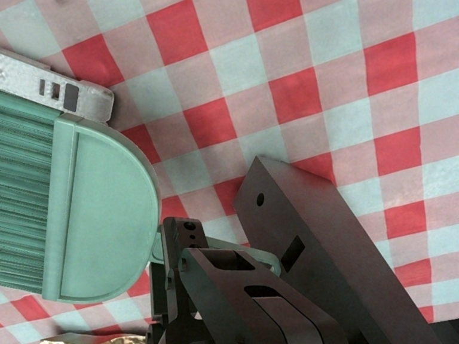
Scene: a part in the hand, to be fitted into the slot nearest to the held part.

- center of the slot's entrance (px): x=292, y=254
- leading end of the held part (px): x=278, y=271
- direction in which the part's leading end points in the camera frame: [0.94, 0.28, 0.18]
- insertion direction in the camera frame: [0.89, 0.22, 0.41]
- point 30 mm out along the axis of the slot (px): x=252, y=249
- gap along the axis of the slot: 10.3 mm
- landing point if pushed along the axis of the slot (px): x=291, y=272
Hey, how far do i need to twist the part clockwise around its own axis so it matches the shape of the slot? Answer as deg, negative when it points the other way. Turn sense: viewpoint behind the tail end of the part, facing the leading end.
-1.0
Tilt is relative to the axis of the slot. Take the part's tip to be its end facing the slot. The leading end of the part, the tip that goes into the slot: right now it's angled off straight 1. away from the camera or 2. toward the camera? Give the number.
2
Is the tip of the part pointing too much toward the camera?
Yes
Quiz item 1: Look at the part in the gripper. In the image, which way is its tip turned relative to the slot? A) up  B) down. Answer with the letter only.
B
